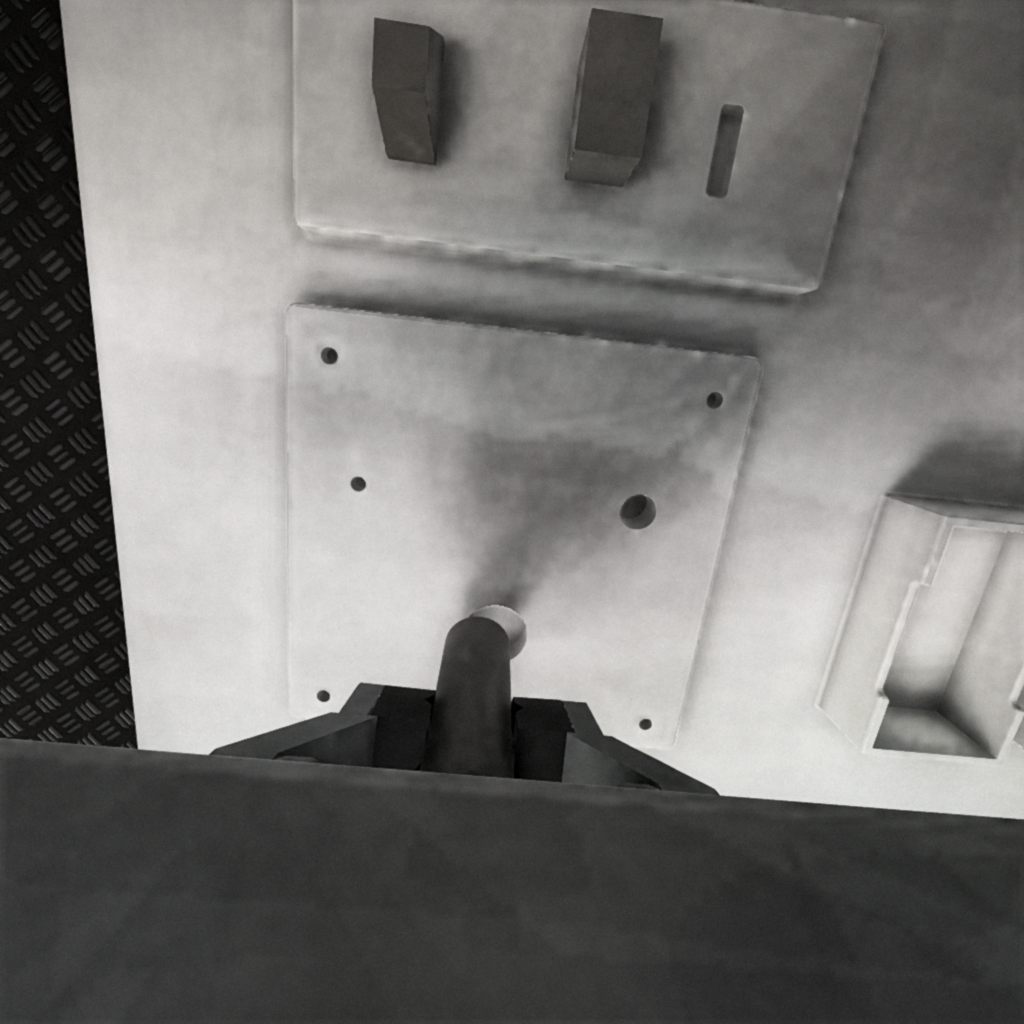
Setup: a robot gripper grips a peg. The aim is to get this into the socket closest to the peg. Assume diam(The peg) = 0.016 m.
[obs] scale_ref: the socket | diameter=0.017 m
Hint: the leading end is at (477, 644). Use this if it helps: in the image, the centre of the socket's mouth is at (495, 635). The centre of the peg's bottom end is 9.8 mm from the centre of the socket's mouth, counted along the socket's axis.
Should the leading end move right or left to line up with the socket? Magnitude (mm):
Right, 4.4 mm

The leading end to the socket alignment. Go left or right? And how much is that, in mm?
Right, 4.4 mm

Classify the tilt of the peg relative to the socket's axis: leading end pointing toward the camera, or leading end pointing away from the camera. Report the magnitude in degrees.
Toward, 1 degree

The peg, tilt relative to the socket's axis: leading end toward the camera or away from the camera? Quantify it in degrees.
Toward, 1 degree

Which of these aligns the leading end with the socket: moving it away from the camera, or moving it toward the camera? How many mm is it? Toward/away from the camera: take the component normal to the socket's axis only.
Away, 2.6 mm

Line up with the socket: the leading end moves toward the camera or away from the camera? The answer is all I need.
Away

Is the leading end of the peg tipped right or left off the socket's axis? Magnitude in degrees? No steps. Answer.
Left, 1 degree

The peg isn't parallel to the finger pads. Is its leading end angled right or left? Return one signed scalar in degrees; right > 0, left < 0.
0

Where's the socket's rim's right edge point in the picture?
(527, 637)

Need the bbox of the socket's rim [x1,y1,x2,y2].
[463, 605, 527, 663]

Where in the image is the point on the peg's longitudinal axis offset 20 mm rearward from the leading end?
(473, 695)

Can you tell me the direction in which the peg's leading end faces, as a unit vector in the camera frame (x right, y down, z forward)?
[-0.02, -0.29, 0.96]

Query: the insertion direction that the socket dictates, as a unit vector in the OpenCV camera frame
[-0.01, -0.27, 0.96]

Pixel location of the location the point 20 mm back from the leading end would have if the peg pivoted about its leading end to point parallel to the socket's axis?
(472, 694)

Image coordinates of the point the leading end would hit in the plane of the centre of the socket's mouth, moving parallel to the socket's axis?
(479, 625)
